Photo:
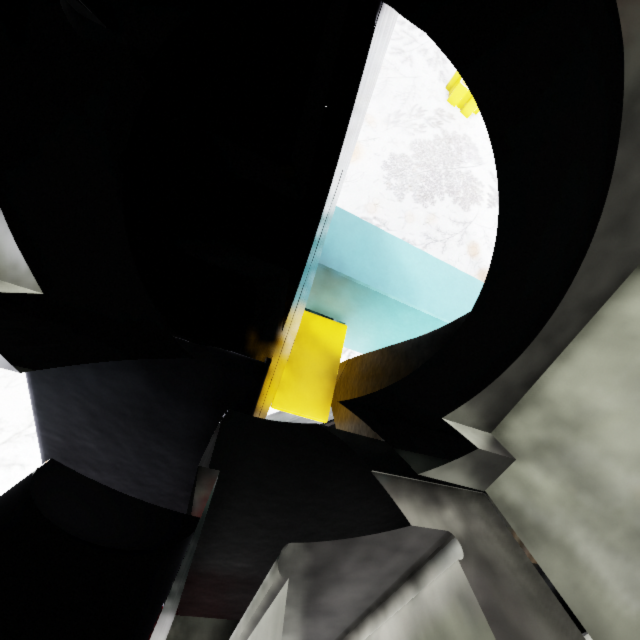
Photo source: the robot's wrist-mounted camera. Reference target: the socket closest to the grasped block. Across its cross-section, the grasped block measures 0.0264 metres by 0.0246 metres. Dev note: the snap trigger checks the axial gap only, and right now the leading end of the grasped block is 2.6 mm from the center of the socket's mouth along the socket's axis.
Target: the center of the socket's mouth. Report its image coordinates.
(317, 323)
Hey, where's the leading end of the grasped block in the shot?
(320, 325)
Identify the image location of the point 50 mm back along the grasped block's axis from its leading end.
(295, 413)
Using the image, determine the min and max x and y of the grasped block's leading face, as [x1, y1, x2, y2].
[297, 309, 348, 337]
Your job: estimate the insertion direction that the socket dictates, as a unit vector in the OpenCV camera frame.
[0.23, -0.86, 0.46]
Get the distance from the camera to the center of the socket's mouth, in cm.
12.0 cm
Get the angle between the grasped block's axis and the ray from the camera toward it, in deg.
66°
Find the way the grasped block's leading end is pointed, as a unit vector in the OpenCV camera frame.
[0.25, -0.87, 0.43]
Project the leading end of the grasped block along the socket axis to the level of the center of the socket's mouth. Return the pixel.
(321, 321)
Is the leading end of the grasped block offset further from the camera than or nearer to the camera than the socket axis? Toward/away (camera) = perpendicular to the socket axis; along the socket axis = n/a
Nearer
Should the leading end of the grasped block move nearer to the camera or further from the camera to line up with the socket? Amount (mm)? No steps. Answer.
Further, 4.1 mm
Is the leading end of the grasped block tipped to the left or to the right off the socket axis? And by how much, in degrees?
Right, 1°
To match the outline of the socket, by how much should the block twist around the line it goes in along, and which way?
Clockwise, 4°.
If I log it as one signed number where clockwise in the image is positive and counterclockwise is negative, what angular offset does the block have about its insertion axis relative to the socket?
-4°
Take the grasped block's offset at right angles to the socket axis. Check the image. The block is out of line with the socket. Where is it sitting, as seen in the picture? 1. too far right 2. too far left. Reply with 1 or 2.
1
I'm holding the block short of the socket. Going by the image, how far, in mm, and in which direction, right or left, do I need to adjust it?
2.1 mm, left
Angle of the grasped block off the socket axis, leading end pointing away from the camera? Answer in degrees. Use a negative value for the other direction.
-2
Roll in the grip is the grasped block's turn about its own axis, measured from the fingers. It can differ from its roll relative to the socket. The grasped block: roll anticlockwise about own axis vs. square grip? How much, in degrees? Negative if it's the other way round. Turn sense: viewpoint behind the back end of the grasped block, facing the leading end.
1
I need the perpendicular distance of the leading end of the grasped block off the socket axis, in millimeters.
4.7 mm
